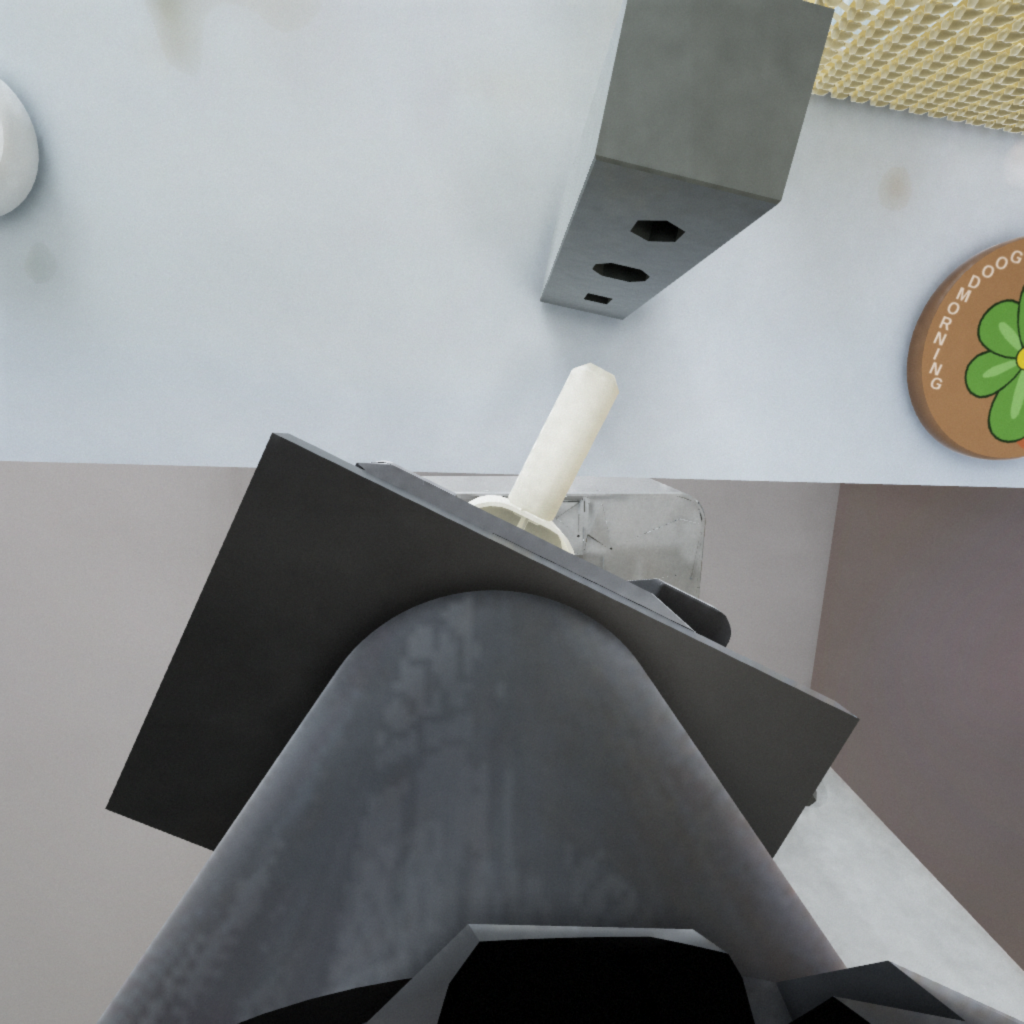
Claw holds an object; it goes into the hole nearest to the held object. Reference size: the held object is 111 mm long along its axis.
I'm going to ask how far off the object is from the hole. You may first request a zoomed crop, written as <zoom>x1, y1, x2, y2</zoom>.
<zoom>400, 230, 790, 620</zoom>
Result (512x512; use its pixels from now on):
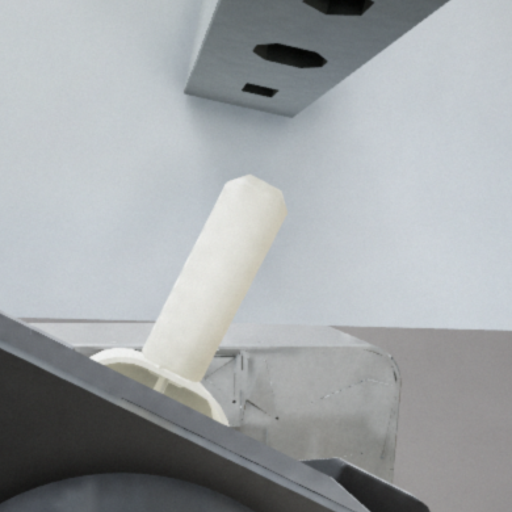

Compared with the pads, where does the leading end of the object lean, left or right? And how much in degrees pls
0.2° left

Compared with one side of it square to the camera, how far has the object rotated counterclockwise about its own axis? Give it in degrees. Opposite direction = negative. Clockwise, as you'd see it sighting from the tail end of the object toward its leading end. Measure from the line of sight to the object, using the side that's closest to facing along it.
-8.0

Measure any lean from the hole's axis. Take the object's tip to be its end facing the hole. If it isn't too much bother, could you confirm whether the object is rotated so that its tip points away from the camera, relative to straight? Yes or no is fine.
Yes

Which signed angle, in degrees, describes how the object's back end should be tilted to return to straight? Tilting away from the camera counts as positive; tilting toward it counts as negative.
+6.5°

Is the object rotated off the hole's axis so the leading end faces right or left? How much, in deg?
14.4° right
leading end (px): [263, 184]
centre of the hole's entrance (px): [289, 56]
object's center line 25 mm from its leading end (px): [218, 272]
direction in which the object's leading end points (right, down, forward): [0.45, -0.89, -0.10]
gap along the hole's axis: 30.7 mm
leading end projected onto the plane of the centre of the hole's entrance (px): [292, 56]
